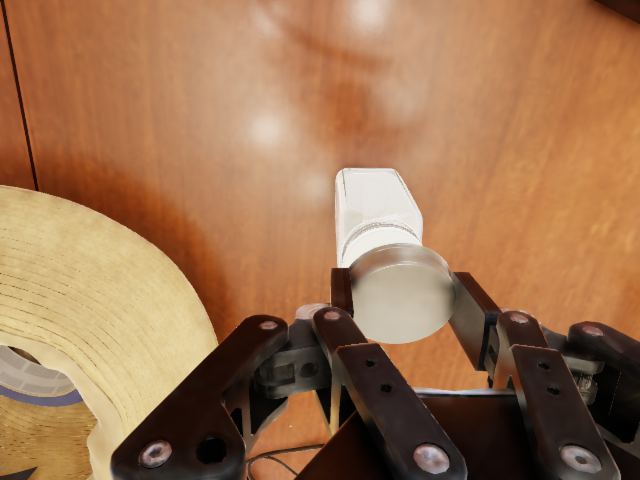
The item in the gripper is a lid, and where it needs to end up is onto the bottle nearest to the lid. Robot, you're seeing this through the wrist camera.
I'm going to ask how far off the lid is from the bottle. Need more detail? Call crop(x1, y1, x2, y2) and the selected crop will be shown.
crop(280, 180, 480, 380)
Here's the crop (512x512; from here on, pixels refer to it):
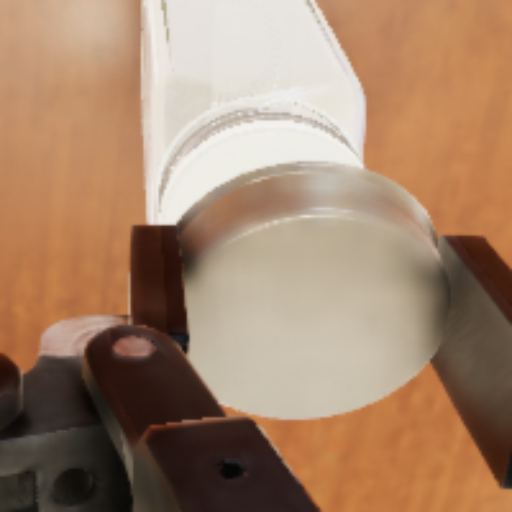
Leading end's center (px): (296, 273)
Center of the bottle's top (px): (270, 230)
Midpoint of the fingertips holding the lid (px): (295, 283)
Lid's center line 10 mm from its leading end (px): (306, 316)

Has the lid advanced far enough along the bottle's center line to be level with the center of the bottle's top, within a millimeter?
No
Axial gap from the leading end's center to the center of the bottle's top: 22.7 mm
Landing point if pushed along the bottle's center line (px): (277, 207)
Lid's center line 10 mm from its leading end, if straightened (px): (306, 307)

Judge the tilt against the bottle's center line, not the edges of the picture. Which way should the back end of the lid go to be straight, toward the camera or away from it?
Toward the camera, by 9°.

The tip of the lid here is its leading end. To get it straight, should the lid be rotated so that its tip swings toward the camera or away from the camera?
Away from the camera

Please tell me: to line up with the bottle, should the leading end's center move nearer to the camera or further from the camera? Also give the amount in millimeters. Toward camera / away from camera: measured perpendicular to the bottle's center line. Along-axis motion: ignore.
Further, 4.3 mm

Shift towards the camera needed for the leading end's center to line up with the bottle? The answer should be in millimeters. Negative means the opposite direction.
-4.3

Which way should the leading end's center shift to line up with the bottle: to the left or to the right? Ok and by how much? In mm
Left, 2.3 mm
